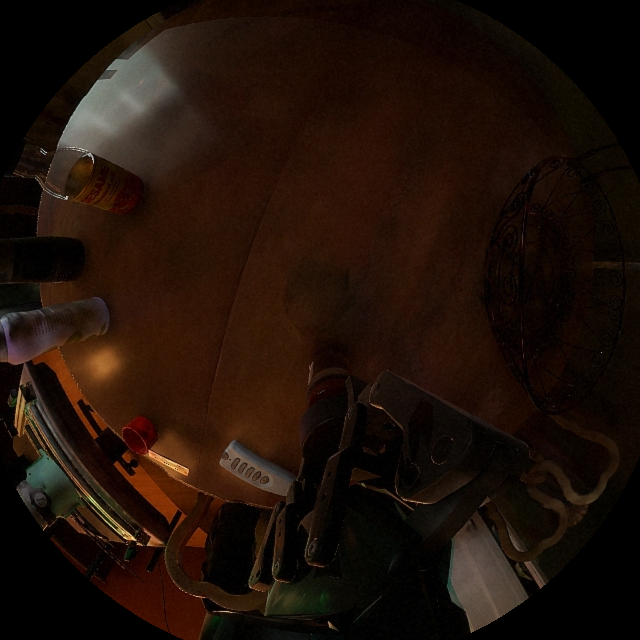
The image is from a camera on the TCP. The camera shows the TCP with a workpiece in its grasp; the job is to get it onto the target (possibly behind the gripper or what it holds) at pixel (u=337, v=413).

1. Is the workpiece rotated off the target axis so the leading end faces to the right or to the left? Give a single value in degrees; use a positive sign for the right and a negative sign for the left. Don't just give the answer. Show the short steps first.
Leading end at [339, 424]
10 mm back along its center line: [342, 435]
If it were straight, that would be at [340, 434]
The difference has a component of 1.7 px to the right
At about 1.71 px/mm, that's 1.7 / 1.71 = 1.0 mm
Its rear end leans asin(1.0 / 10) = 6° that way, so its leading end points to the left
So: -6
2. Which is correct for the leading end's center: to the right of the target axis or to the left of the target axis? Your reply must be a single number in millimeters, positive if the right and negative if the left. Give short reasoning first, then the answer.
Leading end at [339, 424], target at [337, 413]
Gap along the axis ≈ 13.2 mm
Pushed straight on, it lands at [337, 413]
Its miss has a component of 0.1 px to the right
Scale that way ≈ 1.5 px/mm
Offset = 0.1 / 1.5 = 0.1 mm
So: 0.1
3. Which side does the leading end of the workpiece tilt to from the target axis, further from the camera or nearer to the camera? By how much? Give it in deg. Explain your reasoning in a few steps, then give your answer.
Leading end at [339, 424]
10 mm back along its center line: [342, 435]
If it were straight, that would be at [340, 434]
The difference has a component of 2.3 px further from the camera
At about 1.31 px/mm, that's 2.3 / 1.31 = 1.8 mm
Its rear end leans asin(1.8 / 10) = 10° that way, so its leading end points nearer to the camera
So: 10 degrees nearer
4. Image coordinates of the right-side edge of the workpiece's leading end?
[377, 414]
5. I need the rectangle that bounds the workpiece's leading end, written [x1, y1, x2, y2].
[298, 392, 377, 449]
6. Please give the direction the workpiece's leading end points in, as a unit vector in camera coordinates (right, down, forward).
[-0.14, -0.32, 0.94]
